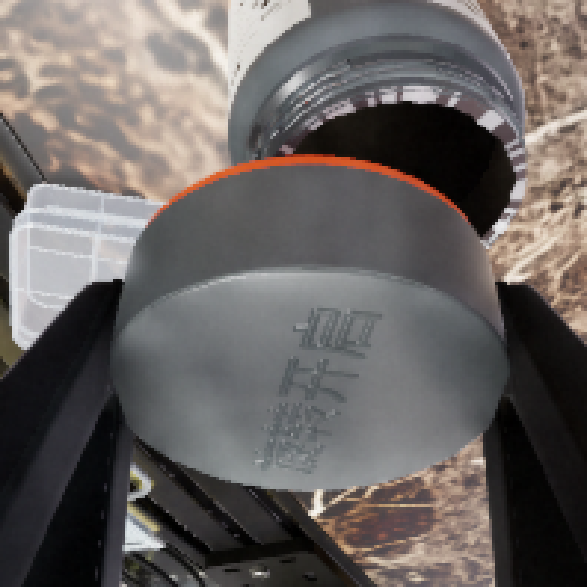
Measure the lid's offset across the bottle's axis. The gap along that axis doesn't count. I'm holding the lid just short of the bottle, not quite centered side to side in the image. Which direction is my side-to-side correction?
Rightward.
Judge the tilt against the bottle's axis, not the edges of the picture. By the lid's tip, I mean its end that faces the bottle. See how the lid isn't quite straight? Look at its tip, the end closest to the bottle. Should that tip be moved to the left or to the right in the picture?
Left
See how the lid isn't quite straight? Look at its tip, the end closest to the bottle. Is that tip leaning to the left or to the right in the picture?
Right
